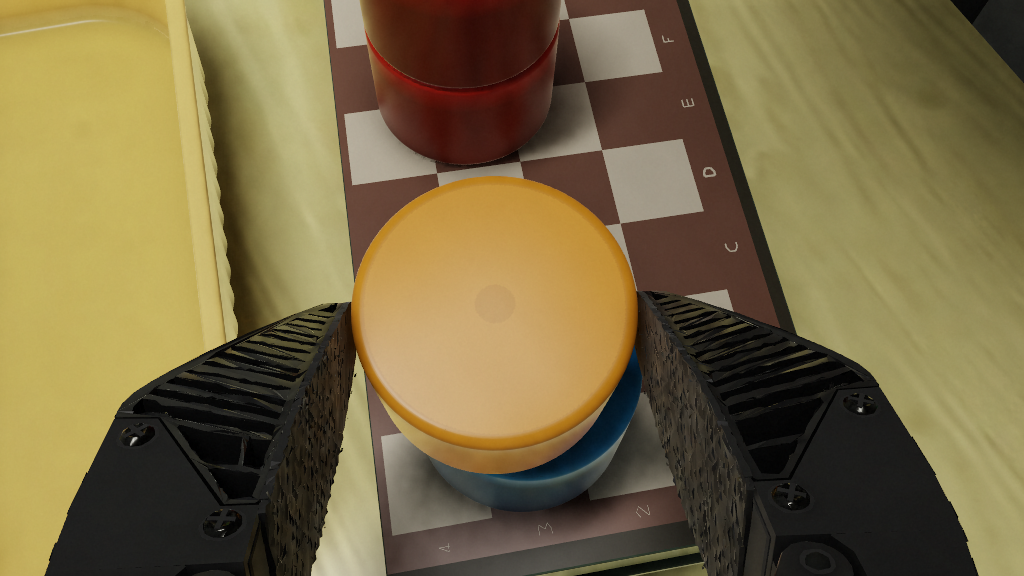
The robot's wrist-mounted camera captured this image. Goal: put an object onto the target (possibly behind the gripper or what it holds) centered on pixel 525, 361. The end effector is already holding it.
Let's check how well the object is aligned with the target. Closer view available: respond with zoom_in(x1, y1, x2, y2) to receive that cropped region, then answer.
zoom_in(250, 86, 740, 576)
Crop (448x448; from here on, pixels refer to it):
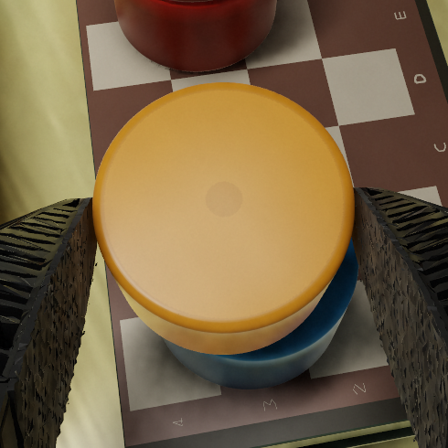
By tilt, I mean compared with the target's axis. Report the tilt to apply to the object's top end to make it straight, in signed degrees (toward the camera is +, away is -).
-6.5°
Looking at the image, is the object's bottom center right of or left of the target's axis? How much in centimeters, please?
left, 0.72 cm
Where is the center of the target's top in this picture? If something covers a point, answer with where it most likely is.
(252, 251)
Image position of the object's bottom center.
(223, 244)
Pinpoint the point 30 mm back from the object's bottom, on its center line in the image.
(224, 208)
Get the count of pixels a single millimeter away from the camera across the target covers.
3.7
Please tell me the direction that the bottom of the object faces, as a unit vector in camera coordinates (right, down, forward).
[-0.02, 0.32, 0.95]
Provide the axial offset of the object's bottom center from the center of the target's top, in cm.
0.40 cm
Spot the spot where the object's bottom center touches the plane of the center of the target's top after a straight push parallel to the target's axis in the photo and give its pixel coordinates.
(223, 250)
